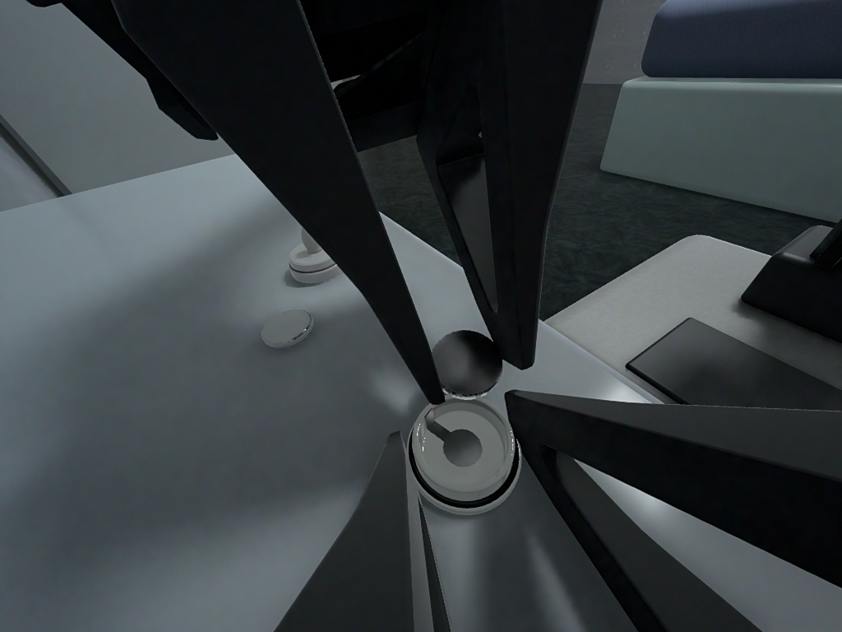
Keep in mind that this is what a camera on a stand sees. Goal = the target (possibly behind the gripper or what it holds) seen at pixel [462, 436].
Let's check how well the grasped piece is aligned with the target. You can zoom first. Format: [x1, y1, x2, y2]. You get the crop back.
[310, 210, 640, 540]
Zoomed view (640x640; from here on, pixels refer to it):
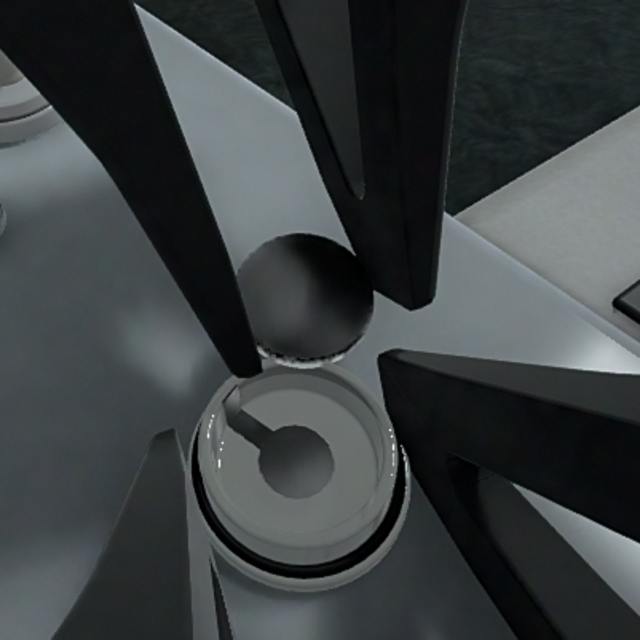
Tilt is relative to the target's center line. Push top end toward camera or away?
away
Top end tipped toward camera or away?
toward
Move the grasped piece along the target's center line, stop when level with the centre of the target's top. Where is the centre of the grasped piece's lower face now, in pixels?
x=301, y=317
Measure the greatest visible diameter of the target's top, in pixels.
204
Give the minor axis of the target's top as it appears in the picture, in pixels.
192
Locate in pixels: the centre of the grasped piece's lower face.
x=301, y=301
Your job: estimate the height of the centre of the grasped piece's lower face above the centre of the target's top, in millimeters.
4
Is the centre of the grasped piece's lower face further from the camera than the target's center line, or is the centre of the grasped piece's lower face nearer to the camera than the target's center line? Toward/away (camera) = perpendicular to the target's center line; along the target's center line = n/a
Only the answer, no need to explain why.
further
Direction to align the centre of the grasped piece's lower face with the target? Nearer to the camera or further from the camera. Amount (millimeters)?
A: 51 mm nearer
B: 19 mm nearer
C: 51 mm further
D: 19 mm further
B
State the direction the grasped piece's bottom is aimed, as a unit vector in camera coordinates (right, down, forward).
[0.10, 0.53, 0.84]
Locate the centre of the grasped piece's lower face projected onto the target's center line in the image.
x=294, y=424
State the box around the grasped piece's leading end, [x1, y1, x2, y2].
[233, 241, 371, 370]
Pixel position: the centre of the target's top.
x=295, y=438
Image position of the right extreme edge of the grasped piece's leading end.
x=371, y=301
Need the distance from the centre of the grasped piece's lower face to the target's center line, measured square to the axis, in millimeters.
19
